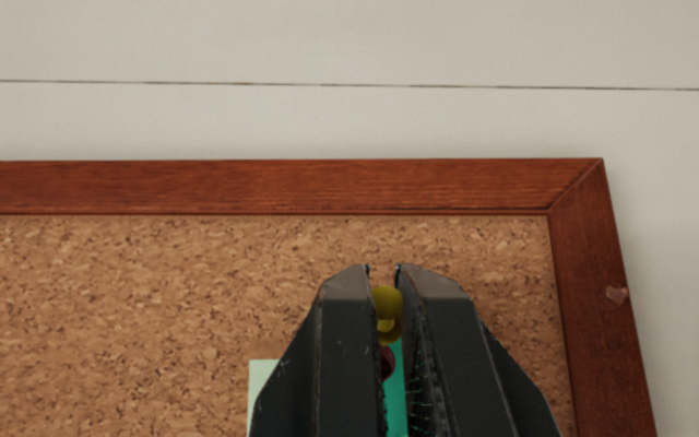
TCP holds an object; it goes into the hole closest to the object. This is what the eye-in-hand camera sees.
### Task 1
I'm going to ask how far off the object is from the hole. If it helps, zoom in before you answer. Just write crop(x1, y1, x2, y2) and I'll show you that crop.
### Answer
crop(330, 250, 480, 400)
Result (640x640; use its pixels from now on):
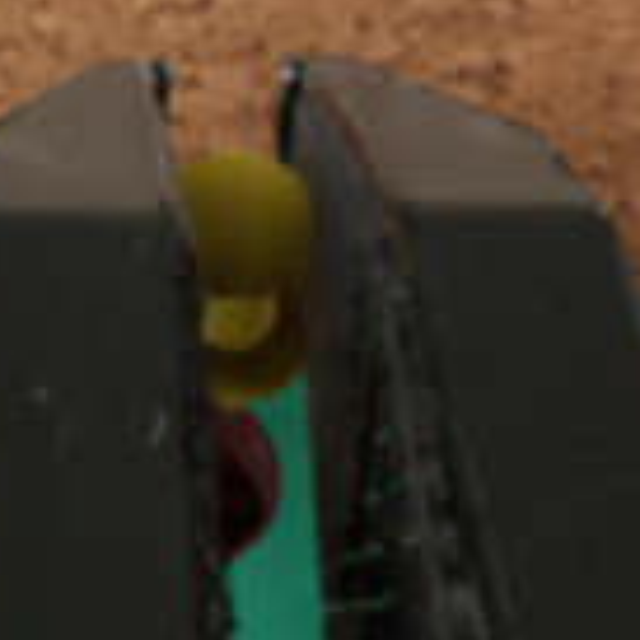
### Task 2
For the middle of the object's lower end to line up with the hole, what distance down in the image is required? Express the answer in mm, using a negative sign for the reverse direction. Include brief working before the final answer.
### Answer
Leading end at (229, 412), hole at (191, 477)
Gap along the axis ≈ 5.1 mm
Pushed straight in, it lands at (228, 430)
Its miss has a component of 47.3 px up in the image
Scale that way ≈ 18.97 px/mm
Offset = 47.3 / 18.97 = 2.5 mm
Answer: 2.5
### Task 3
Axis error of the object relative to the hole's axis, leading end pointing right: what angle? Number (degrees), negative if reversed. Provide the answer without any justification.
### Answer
-1
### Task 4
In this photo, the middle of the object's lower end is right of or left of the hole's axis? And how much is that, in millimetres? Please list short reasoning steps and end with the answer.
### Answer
Leading end at (229, 412), hole at (191, 477)
Gap along the axis ≈ 5.1 mm
Pushed straight in, it lands at (228, 430)
Its miss has a component of 38.3 px right
Scale that way ≈ 18.64 px/mm
Offset = 38.3 / 18.64 = 2.1 mm
Answer: Right, 2.1 mm
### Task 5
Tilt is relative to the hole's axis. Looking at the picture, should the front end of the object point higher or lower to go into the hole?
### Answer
higher
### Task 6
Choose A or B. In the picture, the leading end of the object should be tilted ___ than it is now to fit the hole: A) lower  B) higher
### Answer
B
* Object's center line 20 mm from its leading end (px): (235, 252)
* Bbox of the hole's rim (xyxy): [111, 397, 271, 561]
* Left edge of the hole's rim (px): (110, 478)
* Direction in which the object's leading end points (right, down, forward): [0.04, 0.56, 0.83]
